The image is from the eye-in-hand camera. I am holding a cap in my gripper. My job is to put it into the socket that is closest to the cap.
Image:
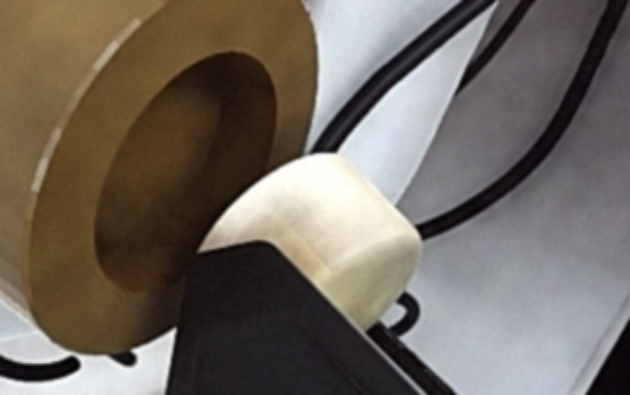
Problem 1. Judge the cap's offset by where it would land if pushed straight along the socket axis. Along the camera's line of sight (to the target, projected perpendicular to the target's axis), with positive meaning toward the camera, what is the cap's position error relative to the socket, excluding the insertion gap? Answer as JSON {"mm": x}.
{"mm": -18.0}

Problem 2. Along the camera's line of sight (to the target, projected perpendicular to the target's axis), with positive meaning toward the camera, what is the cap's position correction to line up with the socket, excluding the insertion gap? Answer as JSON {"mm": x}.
{"mm": 18.0}

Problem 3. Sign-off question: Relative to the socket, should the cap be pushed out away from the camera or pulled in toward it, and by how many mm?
In toward the camera, 18.0 mm

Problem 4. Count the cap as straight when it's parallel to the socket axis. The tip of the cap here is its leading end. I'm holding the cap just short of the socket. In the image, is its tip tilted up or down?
Up

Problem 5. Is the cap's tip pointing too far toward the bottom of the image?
No

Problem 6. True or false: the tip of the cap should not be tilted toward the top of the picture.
True
